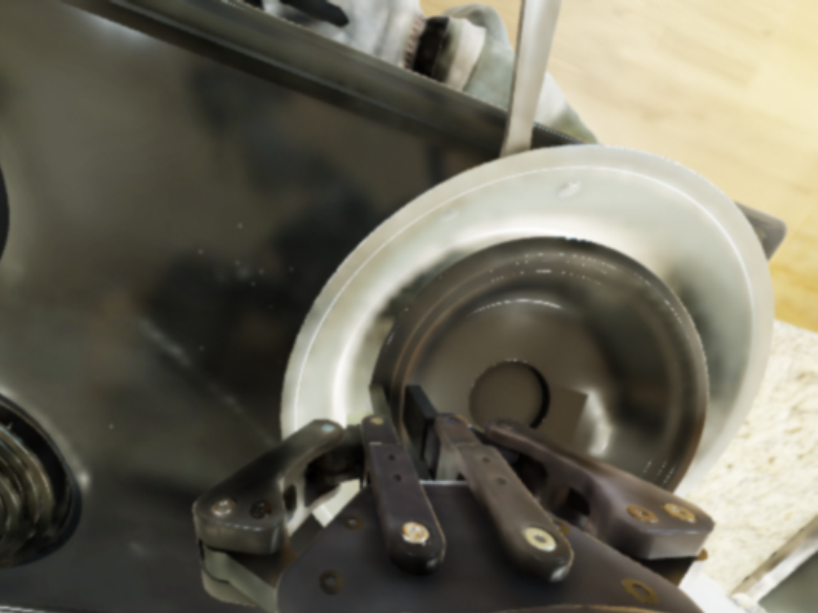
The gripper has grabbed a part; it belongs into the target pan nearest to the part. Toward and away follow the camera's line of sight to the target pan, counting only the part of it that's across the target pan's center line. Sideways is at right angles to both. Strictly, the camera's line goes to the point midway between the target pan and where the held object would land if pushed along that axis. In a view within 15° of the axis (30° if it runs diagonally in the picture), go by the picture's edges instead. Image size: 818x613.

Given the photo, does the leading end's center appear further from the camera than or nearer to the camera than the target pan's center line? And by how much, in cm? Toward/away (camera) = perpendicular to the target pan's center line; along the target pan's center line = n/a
Nearer, 2.41 cm
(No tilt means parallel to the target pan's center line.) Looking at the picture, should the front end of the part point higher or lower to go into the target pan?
higher
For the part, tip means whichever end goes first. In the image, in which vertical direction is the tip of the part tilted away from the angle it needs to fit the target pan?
Down
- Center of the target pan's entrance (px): [519, 413]
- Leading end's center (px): [504, 399]
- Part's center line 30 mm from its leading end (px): [537, 410]
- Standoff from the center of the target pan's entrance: 0.85 cm
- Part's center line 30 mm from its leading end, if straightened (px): [534, 424]
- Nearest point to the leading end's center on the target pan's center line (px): [527, 420]
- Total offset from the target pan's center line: 2.41 cm
